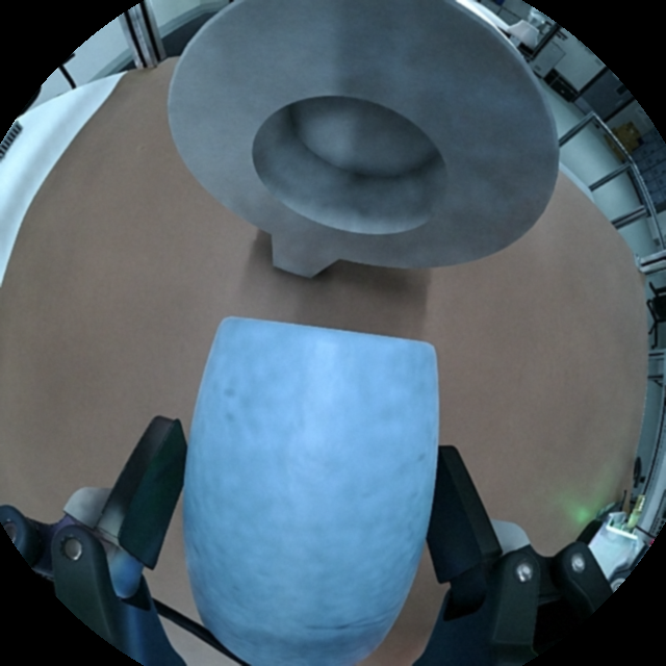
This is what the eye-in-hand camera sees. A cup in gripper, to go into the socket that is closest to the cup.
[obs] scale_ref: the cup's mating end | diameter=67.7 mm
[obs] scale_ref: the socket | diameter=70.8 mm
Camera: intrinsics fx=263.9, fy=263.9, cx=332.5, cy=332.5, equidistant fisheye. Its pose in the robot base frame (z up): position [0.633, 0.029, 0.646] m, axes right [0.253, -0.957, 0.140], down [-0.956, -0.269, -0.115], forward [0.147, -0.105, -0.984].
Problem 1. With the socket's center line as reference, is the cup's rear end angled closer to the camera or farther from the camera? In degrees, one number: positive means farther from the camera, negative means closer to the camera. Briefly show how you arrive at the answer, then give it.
If it were straight, the cup would be seen about 81° from end-on
It's seen about 90° from end-on
Its rear end leans 90 - 81 = 9° farther from the camera, so its leading end points closer to the camera
Final answer: 9
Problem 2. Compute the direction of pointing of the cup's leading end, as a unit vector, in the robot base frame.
[0.98, 0.14, 0.14]
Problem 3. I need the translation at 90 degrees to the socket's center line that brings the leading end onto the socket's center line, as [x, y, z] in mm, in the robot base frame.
[0.0, 7.1, -9.0]
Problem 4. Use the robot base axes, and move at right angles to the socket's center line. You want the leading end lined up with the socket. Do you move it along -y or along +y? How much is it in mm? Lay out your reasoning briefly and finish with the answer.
Move right ≈ -7.4 mm, along [0.00, -1.00, 0.03]
Move farther from the camera ≈ 8.8 mm, along [0.00, -0.03, -1.00]
y: -7.4 × -1.0 + 8.8 × -0.03 = 7.1 mm
Final answer: +y, 7.1 mm
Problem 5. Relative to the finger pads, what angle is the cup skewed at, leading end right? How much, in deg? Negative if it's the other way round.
1
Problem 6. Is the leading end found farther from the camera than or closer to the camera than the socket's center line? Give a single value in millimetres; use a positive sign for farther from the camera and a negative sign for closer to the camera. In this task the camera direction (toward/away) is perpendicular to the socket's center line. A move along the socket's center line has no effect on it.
-8.8
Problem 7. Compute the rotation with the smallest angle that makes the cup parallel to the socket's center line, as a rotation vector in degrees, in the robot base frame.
[0, 8, -8]
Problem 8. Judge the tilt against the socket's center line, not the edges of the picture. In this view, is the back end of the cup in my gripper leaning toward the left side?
No
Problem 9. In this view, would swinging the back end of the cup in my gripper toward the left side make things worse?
No
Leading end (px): [328, 329]
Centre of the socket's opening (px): [346, 180]
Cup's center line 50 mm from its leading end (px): [307, 499]
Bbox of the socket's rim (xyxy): [252, 95, 448, 234]
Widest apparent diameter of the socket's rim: 201 px
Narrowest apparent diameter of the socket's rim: 131 px
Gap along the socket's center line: 54.3 mm
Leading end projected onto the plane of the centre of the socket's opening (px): [371, 170]
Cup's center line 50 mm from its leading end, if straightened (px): [281, 508]
